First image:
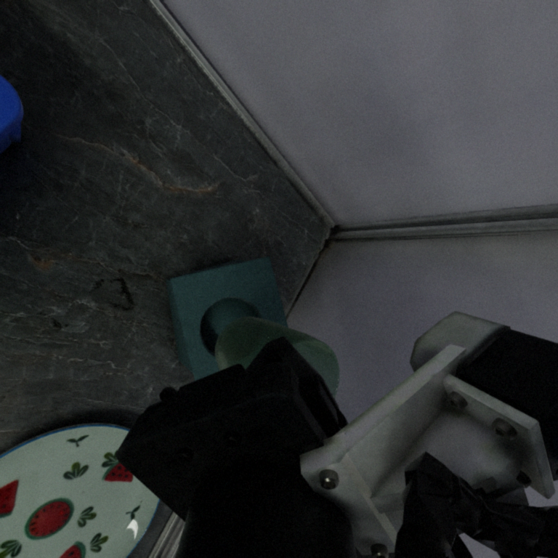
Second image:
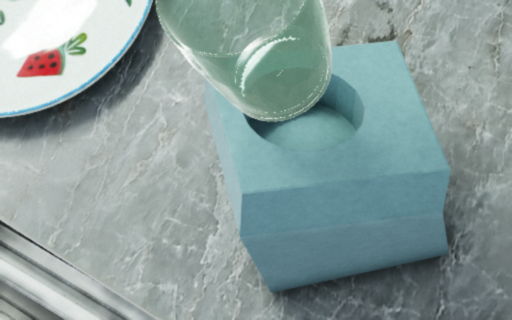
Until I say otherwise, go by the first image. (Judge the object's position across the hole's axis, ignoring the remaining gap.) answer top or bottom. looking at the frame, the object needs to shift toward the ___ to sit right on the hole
top
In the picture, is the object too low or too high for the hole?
It's too low in the picture.
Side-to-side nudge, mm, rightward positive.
-9 mm
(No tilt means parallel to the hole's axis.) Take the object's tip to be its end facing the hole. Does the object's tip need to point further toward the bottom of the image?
Yes
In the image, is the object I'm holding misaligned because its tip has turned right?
No
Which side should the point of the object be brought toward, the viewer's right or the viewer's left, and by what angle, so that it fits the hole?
The viewer's right, 19°
